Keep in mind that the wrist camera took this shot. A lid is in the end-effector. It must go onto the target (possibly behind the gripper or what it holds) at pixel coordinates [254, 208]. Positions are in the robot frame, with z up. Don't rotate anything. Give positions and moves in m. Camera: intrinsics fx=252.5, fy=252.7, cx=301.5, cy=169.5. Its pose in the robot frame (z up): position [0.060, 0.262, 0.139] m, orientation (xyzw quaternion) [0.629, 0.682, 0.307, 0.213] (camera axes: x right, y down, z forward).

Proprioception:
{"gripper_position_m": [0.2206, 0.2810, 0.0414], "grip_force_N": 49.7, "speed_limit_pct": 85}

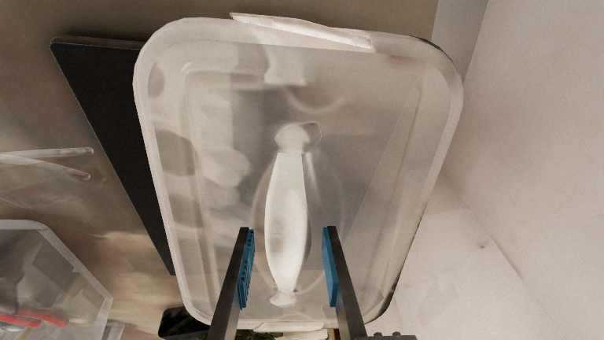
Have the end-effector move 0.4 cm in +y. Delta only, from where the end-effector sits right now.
[0.0000, 0.0040, 0.0000]
